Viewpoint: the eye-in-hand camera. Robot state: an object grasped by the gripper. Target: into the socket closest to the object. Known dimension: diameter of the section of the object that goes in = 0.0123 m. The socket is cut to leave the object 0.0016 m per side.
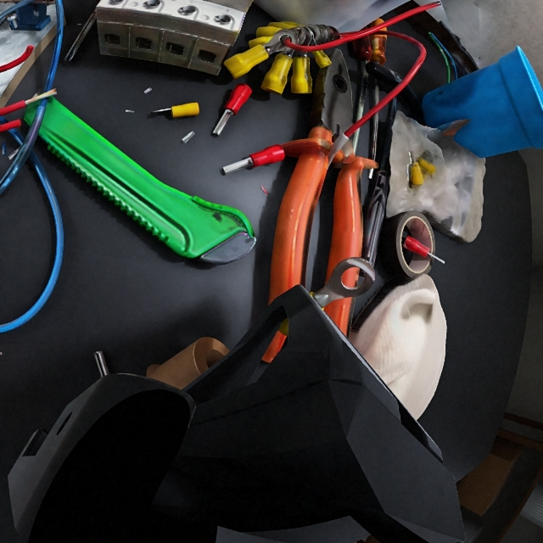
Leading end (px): (281, 323)
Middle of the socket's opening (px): (219, 364)
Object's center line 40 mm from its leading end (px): (361, 272)
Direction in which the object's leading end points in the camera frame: [-0.75, 0.55, 0.37]
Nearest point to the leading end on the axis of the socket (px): (275, 330)
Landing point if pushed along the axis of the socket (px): (228, 356)
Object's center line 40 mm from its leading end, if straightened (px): (361, 270)
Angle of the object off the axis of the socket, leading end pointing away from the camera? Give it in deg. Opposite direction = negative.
5
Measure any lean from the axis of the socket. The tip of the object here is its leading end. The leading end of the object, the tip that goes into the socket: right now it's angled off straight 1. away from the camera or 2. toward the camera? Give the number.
1
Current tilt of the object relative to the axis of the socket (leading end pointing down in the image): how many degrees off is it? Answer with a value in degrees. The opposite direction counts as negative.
-1
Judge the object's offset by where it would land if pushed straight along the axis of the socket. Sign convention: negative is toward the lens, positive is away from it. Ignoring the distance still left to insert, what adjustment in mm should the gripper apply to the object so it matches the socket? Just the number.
-9.9
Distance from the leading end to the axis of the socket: 0.99 cm
